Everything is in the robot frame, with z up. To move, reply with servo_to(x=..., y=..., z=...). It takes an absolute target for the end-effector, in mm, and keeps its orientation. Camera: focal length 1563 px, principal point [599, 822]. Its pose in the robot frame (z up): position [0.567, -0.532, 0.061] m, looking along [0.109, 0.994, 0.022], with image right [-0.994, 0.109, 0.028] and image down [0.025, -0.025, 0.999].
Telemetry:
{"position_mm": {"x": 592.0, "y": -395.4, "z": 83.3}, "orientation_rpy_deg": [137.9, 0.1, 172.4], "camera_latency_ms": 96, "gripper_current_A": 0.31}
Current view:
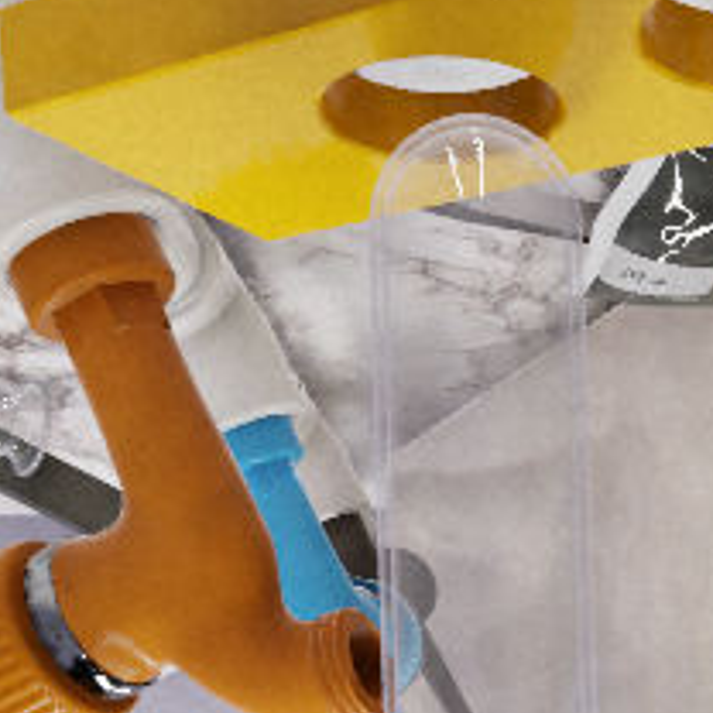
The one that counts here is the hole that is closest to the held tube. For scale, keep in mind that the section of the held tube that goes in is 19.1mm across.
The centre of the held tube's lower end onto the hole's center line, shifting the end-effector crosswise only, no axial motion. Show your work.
Now at {"x": 592.0, "y": -395.4, "z": 83.3}
Move by {"x": 2.7, "y": -0.5, "z": 0.0}
x: 592.0 + 2.7 = 594.7
y: -395.4 - 0.5 = -395.9
z: 83.3 + 0.0 = 83.3
Answer: servo_to(x=594.7, y=-395.9, z=83.3)
